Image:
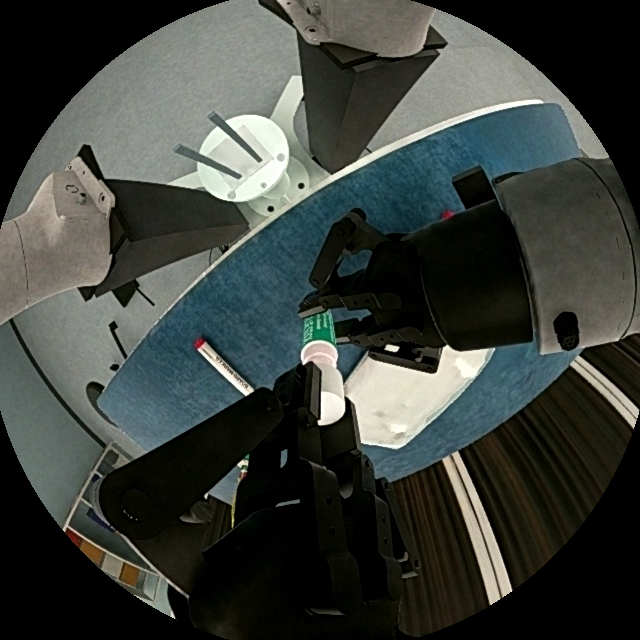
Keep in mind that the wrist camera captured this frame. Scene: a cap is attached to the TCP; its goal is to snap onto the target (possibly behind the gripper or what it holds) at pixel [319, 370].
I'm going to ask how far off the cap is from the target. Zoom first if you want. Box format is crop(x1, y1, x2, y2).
crop(270, 320, 370, 420)
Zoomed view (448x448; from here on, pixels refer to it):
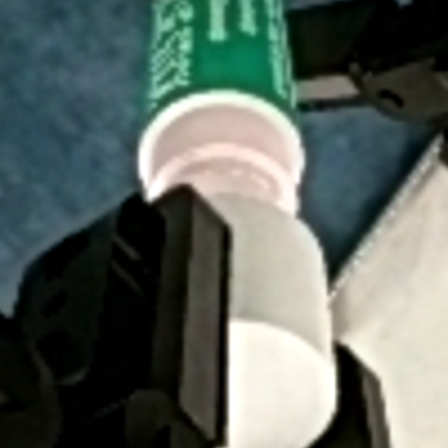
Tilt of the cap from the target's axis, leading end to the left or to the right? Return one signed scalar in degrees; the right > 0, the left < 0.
1
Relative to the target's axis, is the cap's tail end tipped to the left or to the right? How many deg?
1° left
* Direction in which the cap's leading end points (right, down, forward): [0.00, -0.40, 0.92]
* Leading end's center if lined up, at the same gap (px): [223, 285]
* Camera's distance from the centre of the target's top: 14.9 cm
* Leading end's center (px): [224, 273]
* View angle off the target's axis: 37°
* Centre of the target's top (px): [222, 226]
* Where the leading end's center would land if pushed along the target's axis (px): [223, 214]
